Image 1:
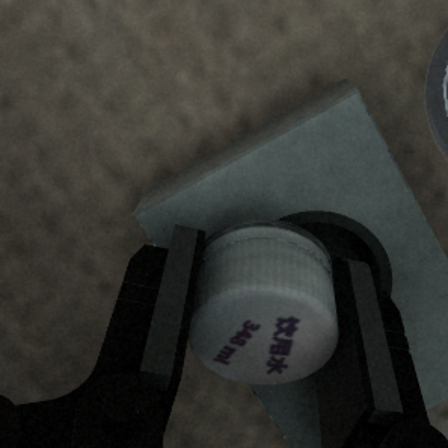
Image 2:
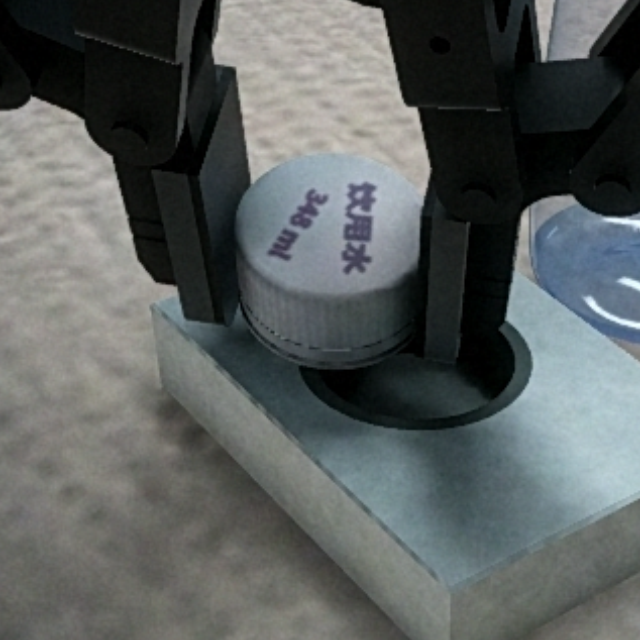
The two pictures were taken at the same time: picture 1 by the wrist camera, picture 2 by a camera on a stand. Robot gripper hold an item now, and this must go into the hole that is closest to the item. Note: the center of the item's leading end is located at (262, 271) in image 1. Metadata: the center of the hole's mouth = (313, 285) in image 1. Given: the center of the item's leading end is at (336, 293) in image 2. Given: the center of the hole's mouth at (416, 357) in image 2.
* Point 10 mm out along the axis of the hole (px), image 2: (417, 308)
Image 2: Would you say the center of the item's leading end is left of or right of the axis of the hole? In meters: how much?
0.013 m left
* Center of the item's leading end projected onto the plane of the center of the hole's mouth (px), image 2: (337, 332)
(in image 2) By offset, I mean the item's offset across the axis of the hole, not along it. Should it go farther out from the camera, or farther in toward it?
Farther in toward the camera, 7 mm.
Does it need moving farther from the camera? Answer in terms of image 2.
No.
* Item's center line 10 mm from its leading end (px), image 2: (333, 254)
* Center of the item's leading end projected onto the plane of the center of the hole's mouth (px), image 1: (262, 255)
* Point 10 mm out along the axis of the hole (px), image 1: (318, 307)
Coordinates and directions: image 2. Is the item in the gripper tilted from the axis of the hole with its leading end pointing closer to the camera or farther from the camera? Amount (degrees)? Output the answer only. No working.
19° farther
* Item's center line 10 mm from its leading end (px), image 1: (262, 306)
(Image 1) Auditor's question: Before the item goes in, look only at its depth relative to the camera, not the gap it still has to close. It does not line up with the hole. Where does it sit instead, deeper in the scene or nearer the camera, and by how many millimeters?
Nearer the camera, 10 mm
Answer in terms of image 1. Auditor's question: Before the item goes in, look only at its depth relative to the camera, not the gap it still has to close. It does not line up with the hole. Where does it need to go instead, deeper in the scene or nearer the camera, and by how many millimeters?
Deeper in the scene, 10 mm
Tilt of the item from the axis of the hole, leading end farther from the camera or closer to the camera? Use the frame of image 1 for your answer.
Closer
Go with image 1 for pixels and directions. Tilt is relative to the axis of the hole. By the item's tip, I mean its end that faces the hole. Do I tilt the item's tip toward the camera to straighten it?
No.
